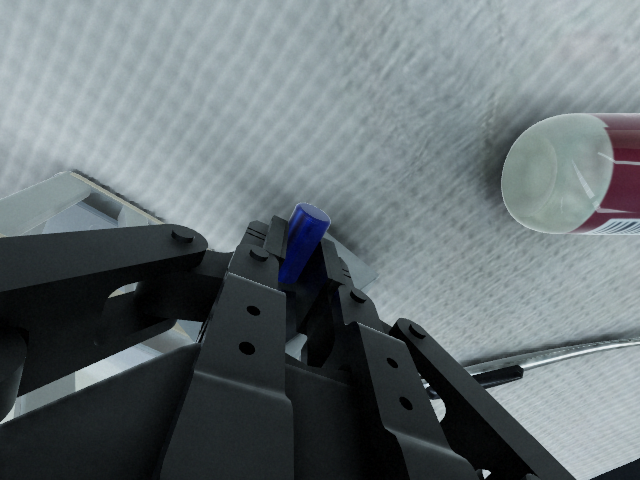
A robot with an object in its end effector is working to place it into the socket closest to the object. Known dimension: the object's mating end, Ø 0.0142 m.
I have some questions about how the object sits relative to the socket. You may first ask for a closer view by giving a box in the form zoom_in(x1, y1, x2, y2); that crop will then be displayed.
zoom_in(220, 200, 350, 330)
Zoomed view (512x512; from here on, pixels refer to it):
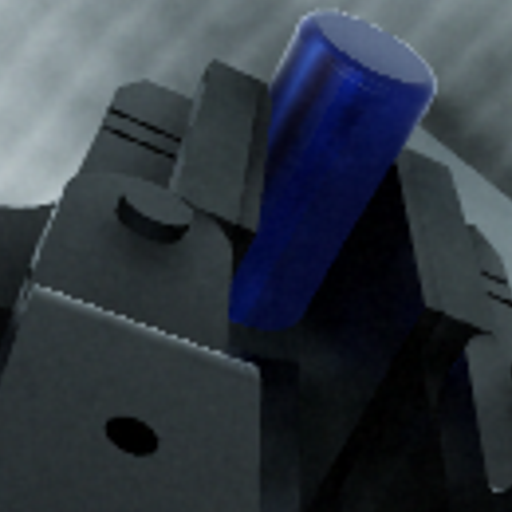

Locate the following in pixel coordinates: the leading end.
(242, 285)

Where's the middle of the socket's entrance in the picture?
(253, 295)

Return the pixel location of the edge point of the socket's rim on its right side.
(332, 339)

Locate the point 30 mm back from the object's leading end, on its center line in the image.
(373, 48)

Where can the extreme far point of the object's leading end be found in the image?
(259, 257)

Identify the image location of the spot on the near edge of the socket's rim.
(227, 342)

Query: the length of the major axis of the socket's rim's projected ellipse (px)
182 px

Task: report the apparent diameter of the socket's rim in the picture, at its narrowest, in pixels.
101 px

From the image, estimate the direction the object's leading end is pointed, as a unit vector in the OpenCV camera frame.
[-0.47, 0.80, 0.38]

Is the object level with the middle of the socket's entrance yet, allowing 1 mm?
yes

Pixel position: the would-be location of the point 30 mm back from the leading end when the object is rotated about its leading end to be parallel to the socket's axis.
(372, 53)

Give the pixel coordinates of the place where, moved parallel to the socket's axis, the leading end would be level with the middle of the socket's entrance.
(239, 291)

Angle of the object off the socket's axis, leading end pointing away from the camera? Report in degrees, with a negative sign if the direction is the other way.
-2

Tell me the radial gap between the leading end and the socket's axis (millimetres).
1.6 mm
